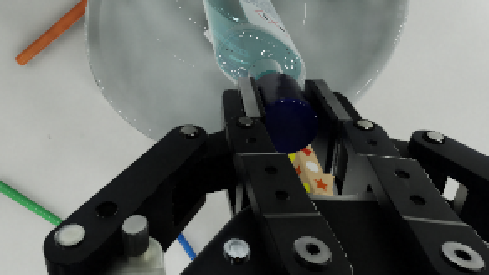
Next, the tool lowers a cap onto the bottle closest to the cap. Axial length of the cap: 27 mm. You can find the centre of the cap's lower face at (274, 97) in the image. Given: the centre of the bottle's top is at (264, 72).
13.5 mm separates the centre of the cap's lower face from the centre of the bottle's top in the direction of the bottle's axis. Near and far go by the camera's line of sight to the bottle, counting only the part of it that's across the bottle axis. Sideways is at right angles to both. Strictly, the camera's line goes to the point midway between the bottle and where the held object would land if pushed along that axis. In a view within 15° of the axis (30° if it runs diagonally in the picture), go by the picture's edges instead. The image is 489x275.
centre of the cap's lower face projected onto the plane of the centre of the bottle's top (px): (267, 79)
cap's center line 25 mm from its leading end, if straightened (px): (290, 137)
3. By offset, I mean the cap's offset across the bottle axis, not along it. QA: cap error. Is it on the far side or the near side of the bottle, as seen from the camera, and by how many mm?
Far side, 4.4 mm
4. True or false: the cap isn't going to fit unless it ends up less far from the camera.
True
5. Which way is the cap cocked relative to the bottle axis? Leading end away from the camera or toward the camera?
away
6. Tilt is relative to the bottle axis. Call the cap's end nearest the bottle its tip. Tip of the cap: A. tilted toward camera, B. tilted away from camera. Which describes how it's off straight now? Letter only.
B
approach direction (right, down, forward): [-0.06, -0.58, 0.81]
